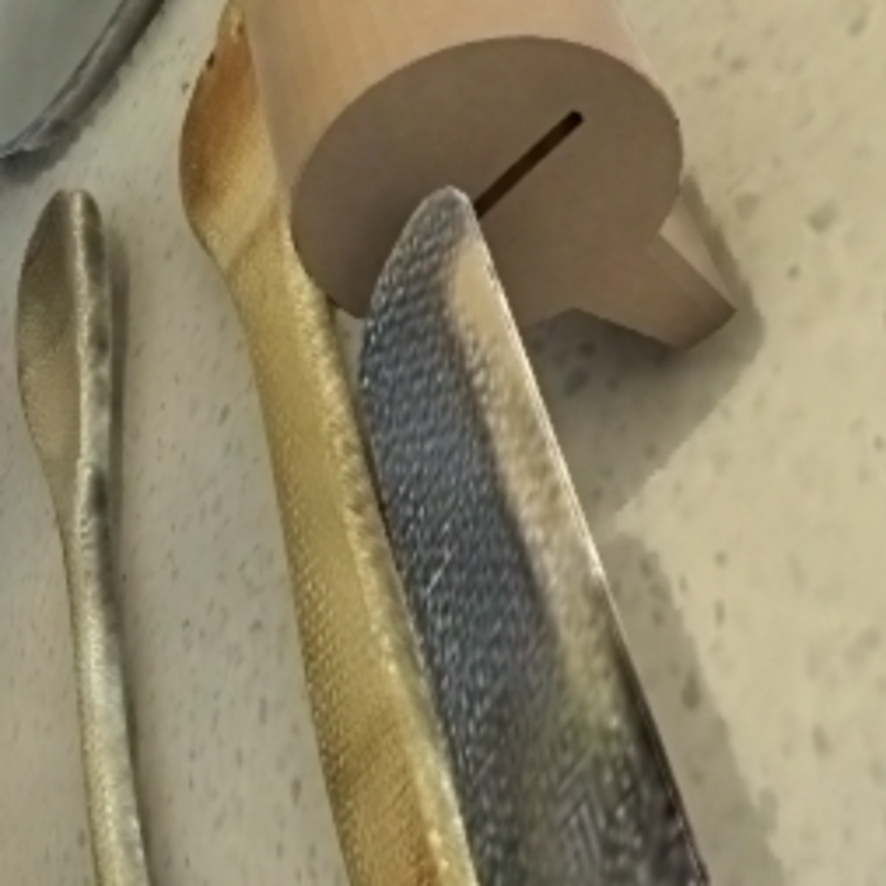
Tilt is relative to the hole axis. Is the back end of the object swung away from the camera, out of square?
No
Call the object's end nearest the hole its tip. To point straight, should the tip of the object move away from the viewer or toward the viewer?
toward
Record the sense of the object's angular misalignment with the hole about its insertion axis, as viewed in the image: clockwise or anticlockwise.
anticlockwise
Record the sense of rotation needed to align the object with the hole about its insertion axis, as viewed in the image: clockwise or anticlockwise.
clockwise
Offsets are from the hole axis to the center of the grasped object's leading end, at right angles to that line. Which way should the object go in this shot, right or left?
It should go right.
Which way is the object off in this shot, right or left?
It's off to the left.
